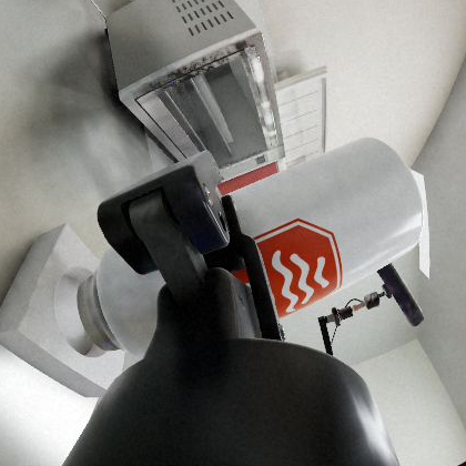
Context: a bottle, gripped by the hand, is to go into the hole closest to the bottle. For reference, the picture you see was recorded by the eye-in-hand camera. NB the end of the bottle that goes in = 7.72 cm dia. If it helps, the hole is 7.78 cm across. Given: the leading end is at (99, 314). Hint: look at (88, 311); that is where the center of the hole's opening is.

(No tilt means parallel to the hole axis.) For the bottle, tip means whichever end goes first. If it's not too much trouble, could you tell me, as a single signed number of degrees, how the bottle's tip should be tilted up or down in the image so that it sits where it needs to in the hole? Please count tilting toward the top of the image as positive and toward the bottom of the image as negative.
+4°
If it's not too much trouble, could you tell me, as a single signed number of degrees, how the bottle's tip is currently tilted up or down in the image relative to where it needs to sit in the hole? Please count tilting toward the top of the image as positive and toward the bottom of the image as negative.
-4°
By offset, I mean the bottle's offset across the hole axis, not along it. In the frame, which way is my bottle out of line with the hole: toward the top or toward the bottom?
bottom
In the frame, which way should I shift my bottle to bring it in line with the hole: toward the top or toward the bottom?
top
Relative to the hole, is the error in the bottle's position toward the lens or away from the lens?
Toward the lens
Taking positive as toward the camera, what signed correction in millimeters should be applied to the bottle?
-16.0 mm
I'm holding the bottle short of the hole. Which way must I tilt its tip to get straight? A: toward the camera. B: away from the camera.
B
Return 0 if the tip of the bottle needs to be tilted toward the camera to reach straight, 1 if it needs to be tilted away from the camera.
1
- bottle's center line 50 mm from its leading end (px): (159, 293)
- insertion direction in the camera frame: [-0.89, 0.35, 0.30]
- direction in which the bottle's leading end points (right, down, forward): [-0.91, 0.39, 0.12]
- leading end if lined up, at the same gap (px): (109, 306)
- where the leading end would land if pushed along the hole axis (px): (77, 319)
